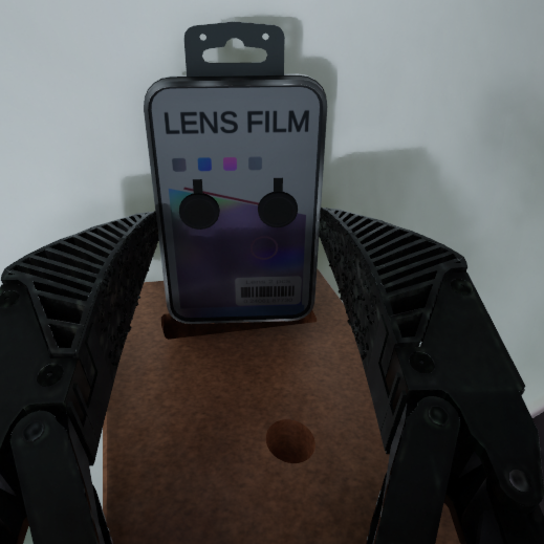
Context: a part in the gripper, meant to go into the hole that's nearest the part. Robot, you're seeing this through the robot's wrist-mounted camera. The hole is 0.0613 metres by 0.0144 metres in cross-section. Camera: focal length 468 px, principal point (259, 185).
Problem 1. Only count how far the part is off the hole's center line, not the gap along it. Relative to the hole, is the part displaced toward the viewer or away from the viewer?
Toward the viewer
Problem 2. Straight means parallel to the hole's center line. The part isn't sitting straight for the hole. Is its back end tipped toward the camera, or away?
Toward
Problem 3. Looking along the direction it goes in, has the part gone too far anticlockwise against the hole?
No
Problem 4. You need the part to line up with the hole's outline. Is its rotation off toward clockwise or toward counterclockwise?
It's off toward clockwise.
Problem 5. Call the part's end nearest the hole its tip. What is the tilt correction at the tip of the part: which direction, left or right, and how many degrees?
Left, 6°
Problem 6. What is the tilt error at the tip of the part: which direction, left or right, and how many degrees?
Right, 6°
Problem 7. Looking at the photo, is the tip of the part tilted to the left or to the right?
To the right.
